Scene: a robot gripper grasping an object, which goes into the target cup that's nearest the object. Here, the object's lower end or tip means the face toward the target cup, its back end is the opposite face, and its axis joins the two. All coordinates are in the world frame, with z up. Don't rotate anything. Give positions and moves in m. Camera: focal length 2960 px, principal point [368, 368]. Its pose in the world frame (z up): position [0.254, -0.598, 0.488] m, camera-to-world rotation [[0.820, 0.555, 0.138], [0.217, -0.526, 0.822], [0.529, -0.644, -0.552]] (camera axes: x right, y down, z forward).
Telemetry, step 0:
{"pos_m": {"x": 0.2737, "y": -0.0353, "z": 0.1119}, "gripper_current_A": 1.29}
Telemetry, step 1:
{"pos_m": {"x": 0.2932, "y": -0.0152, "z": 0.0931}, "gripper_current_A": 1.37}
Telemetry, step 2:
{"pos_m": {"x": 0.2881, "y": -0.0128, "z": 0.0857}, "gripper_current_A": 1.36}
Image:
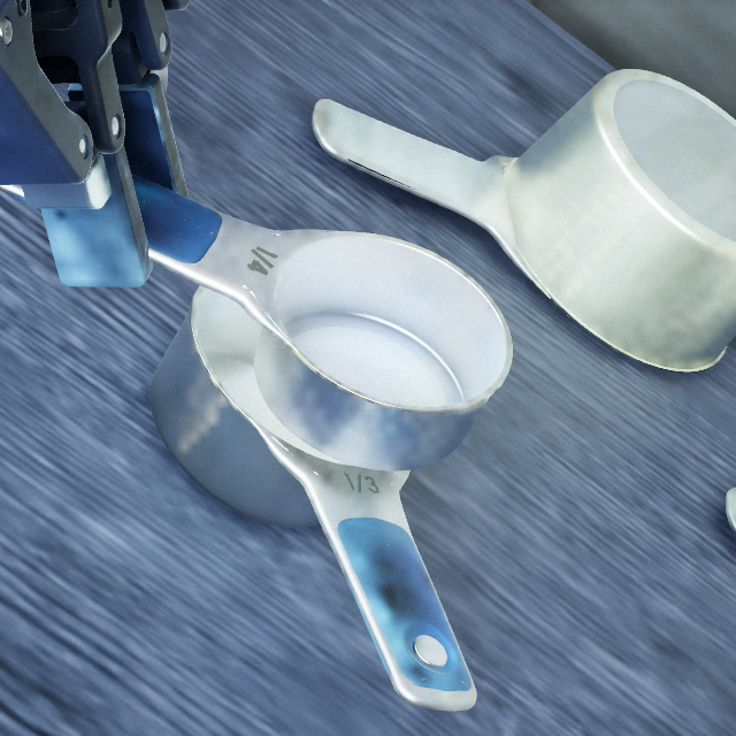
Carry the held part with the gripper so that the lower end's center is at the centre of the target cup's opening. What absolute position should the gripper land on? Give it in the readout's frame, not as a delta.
{"x": 0.2752, "y": -0.0040, "z": 0.0775}
